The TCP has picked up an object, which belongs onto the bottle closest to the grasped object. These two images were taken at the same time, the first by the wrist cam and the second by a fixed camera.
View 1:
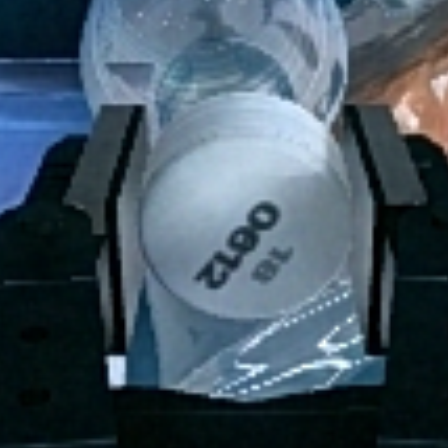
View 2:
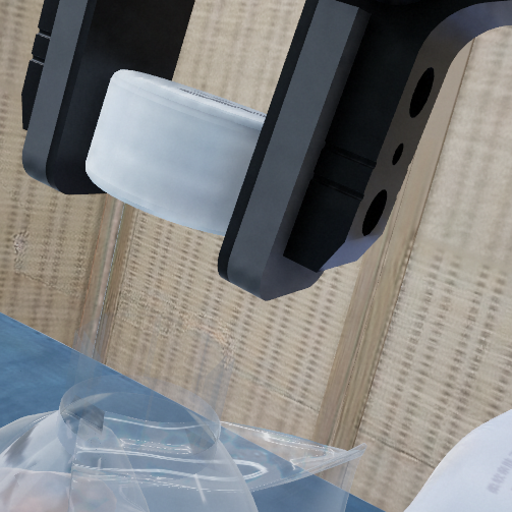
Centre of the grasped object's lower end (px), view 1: x=245, y=181
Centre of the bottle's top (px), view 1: x=231, y=132
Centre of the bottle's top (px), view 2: x=156, y=343
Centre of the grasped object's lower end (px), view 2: x=182, y=203
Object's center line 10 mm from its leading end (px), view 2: x=203, y=140
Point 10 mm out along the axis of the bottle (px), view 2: x=168, y=284
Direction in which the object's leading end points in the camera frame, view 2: [-0.33, 0.92, 0.20]
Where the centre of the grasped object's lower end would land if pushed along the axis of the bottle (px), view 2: x=154, y=343
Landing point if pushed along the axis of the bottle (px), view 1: x=232, y=130
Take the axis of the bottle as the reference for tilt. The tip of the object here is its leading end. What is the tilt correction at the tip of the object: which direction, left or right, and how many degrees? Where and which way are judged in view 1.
Left, 6°
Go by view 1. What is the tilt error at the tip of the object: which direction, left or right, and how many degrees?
Right, 6°
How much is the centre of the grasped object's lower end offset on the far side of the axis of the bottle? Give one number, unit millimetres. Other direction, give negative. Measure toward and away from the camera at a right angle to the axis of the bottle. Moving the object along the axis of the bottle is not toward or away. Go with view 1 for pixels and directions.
-0.2
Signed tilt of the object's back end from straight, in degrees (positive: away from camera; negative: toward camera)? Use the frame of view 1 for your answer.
+4°
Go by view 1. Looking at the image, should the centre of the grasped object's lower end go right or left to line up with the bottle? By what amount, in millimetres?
0.2 mm left
